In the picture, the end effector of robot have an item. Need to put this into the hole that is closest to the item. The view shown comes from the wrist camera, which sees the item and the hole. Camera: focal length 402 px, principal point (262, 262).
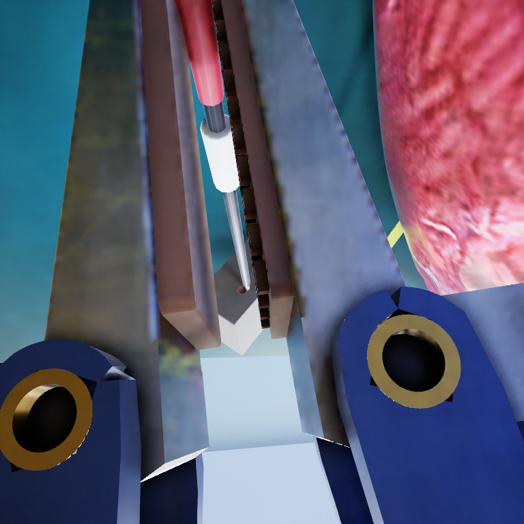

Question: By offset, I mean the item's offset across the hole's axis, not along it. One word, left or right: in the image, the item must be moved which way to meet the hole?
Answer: left
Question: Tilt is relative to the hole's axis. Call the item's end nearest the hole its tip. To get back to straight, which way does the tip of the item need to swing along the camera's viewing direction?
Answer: Toward the camera
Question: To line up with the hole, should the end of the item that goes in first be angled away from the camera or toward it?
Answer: toward
